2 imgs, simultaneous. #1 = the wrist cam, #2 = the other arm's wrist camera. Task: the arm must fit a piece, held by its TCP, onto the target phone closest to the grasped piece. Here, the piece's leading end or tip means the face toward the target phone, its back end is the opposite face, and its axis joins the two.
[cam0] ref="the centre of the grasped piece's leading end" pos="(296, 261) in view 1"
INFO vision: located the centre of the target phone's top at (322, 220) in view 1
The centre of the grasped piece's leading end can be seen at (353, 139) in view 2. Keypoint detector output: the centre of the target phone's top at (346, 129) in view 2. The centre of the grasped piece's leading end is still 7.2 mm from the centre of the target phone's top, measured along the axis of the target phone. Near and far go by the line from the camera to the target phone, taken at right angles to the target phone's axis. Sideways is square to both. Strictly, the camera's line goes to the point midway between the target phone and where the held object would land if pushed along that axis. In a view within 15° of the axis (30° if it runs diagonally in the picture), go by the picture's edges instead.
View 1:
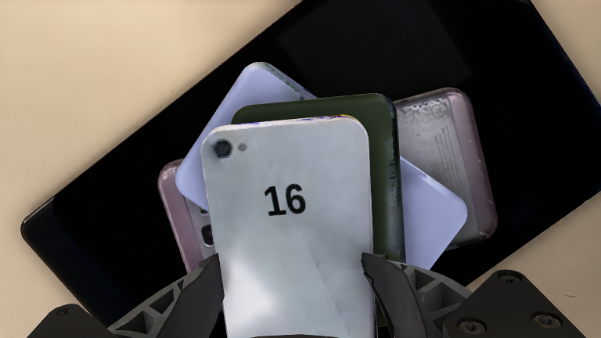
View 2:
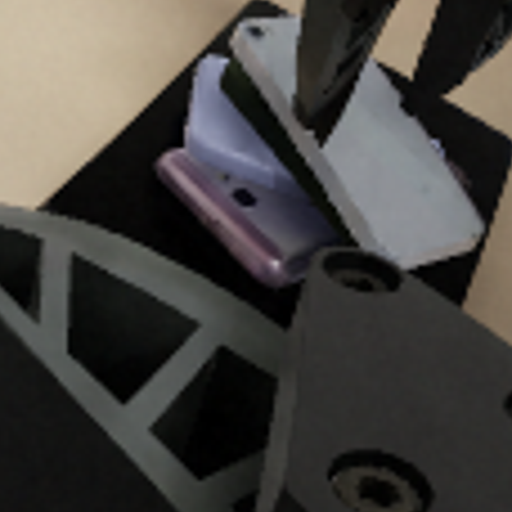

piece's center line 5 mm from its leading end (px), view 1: (296, 267)
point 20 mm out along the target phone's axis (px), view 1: (326, 235)
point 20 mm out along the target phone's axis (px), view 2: (368, 83)
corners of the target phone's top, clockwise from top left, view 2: (218, 58), (331, 48), (473, 203), (361, 229)
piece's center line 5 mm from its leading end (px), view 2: (360, 128)
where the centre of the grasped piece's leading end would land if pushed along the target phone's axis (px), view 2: (345, 155)
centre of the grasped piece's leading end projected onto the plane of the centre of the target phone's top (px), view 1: (296, 255)
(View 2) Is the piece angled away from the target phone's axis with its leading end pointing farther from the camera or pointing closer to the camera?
farther
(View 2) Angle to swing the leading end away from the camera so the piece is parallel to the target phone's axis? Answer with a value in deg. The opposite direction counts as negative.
-5
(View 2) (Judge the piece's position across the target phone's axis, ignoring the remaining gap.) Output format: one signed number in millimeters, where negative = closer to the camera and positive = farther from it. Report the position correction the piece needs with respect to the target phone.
17
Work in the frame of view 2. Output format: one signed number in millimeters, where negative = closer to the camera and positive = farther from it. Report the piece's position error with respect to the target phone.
-17
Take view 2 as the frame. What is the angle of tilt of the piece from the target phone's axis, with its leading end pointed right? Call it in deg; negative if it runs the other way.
-5
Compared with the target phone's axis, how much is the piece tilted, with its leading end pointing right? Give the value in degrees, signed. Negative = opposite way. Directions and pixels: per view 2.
-5
